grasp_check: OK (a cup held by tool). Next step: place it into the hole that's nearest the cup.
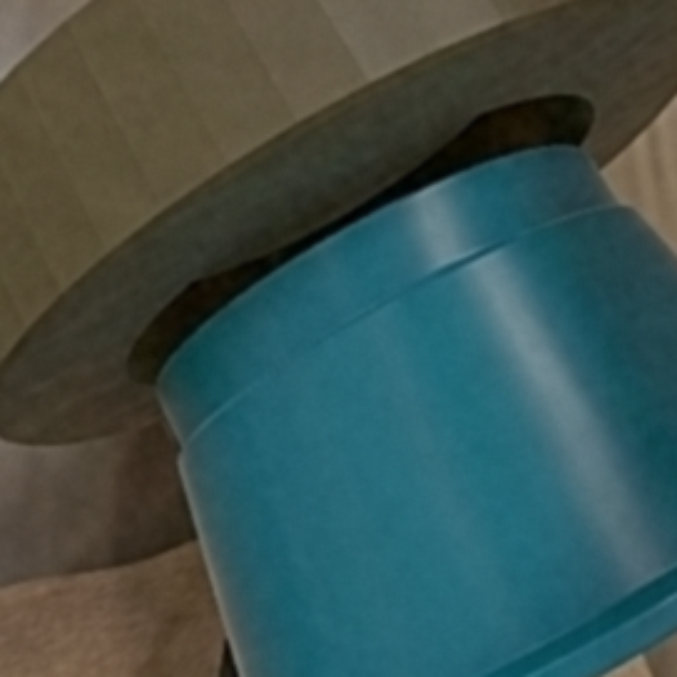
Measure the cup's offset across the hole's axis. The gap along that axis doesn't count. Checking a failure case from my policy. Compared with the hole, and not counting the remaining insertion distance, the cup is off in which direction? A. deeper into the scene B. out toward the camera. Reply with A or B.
B
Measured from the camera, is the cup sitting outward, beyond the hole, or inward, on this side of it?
Inward
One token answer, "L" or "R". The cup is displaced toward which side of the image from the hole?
L
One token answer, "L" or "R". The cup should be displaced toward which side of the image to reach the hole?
R
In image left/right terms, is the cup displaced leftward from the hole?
Yes
